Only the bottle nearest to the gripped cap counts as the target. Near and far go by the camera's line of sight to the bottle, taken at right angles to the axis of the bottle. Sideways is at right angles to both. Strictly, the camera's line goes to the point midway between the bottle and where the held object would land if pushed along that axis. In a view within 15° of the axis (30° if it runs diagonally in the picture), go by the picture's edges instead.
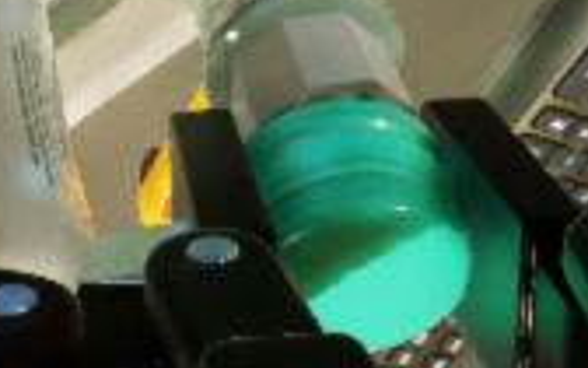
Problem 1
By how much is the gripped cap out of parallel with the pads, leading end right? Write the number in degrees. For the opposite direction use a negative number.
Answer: 0
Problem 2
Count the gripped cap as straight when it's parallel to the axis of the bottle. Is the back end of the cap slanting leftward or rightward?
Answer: It slants leftward.
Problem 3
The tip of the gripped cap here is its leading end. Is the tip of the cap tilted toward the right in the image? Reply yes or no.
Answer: yes
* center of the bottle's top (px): (334, 144)
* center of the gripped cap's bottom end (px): (332, 178)
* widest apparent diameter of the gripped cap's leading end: 222 px
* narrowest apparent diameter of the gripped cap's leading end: 150 px
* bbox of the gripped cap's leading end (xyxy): [222, 97, 441, 251]
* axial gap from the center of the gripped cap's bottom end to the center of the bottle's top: 5.1 mm
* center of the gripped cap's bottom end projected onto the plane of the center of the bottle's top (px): (320, 149)
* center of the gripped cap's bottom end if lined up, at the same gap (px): (346, 173)
